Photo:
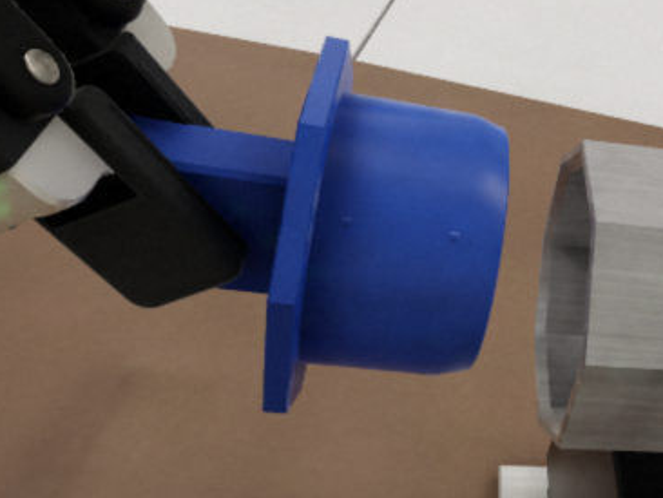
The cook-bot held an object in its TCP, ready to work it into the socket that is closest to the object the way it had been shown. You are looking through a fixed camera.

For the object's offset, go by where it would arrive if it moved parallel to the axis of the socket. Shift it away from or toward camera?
Away

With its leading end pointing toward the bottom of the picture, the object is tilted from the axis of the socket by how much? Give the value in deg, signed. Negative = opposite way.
+3

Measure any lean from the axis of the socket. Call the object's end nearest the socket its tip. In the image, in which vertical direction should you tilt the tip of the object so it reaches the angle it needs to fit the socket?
Up

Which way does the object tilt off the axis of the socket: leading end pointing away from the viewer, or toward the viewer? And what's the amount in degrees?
Away, 3 deg

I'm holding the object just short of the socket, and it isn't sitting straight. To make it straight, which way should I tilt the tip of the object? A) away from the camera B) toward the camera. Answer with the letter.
B
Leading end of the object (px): (484, 247)
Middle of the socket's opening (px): (559, 289)
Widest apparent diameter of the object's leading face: 248 px
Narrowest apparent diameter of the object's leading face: 32 px
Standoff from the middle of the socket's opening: 16.5 mm
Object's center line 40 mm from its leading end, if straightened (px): (259, 228)
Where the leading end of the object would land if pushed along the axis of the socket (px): (570, 254)
